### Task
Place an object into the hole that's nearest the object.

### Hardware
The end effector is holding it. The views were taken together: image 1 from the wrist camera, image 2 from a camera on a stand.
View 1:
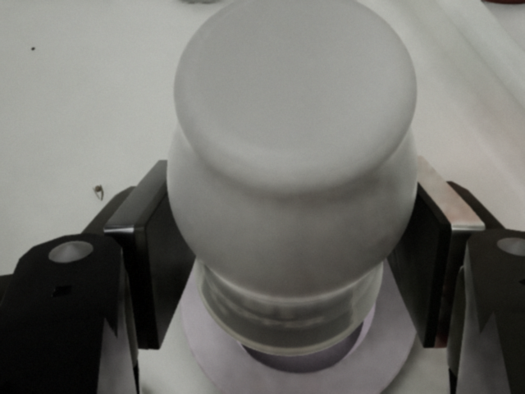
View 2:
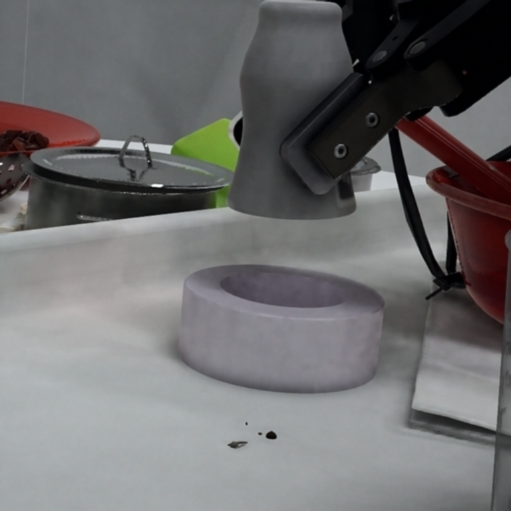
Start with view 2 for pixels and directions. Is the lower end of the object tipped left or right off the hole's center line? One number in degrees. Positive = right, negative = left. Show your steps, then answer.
Lower end at [291, 206]
50 mm back along its center line: [297, 60]
If it were straight, that would be at [306, 61]
The difference has a component of 8.6 px left
At about 2.98 px/mm, that's 8.6 / 2.98 = 2.9 mm
Its top leans asin(2.9 / 50) = 3° that way, so its lower end points right
Answer: 3
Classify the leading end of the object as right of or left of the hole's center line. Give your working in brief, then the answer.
Lower end at [291, 206], hole at [284, 289]
Gap along the axis ≈ 30.5 mm
Pushed straight in, it lands at [282, 291]
Its miss has a component of 2.1 px left
Scale that way ≈ 2.84 px/mm
Offset = 2.1 / 2.84 = 0.7 mm
Answer: left
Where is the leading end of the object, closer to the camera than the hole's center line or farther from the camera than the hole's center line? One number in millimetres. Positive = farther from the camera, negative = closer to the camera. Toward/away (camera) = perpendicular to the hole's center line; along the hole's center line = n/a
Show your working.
Lower end at [291, 206], hole at [284, 289]
Gap along the axis ≈ 30.5 mm
Pushed straight in, it lands at [282, 291]
Its miss has a component of 2.5 px closer to the camera
Scale that way ≈ 0.72 px/mm
Offset = 2.5 / 0.72 = 3.5 mm
Answer: -3.5
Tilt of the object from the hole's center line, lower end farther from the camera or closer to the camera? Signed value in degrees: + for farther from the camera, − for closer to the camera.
0
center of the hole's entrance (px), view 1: [297, 291]
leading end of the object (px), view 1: [287, 258]
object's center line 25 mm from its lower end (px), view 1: [288, 219]
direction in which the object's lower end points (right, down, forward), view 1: [0.03, 0.42, 0.91]
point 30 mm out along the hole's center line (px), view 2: [293, 206]
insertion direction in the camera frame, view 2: [-0.10, 0.97, 0.23]
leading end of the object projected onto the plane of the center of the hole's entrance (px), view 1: [287, 284]
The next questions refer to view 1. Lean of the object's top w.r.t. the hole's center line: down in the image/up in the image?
up
